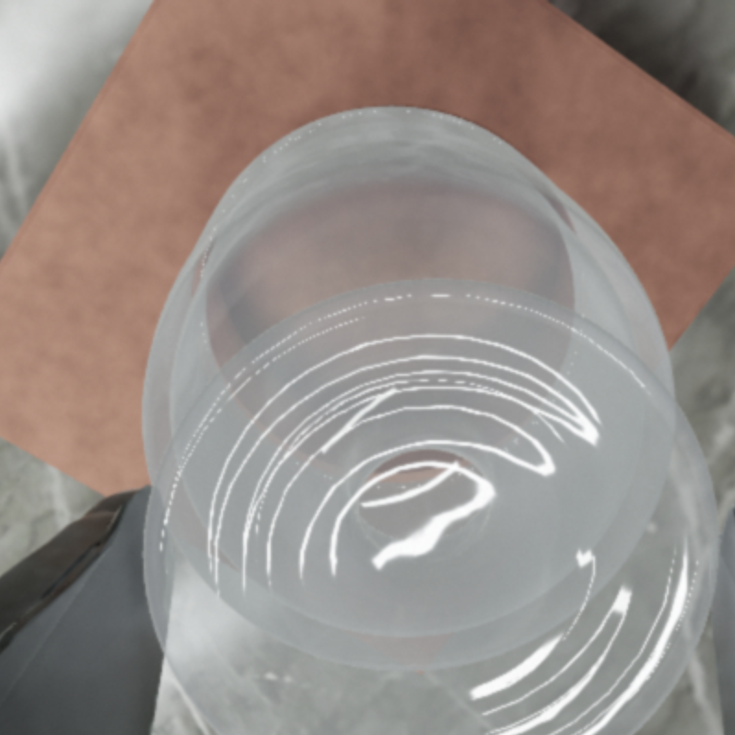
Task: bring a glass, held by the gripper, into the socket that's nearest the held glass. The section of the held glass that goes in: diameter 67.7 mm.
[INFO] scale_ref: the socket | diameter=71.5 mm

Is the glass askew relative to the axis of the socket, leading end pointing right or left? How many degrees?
left, 1°
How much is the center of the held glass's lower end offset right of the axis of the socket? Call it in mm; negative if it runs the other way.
-0.6
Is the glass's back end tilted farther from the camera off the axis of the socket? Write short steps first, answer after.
Leading end at (391,308)
50 mm back along its center line: (404,387)
If it were straight, that would be at (402,410)
The difference has a component of 23.1 px closer to the camera
At about 6.83 px/mm, that's 23.1 / 6.83 = 3.4 mm
Its back end leans asin(3.4 / 50) = 4° that way, so its leading end points farther from the camera
Answer: no
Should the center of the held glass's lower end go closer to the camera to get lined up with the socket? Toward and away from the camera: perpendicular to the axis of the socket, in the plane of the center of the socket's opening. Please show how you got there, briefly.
Leading end at (391,308), socket at (393,298)
Gap along the axis ≈ 24.9 mm
Pushed straight in, it lands at (387,270)
Its miss has a component of 28.1 px closer to the camera
Scale that way ≈ 5.18 px/mm
Offset = 28.1 / 5.18 = 5.4 mm
Answer: no
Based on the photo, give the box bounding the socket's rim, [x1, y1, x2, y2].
[202, 105, 581, 472]
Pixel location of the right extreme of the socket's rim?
(582,277)
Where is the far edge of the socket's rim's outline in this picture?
(412,472)
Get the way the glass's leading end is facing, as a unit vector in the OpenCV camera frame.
[-0.05, -0.30, 0.95]
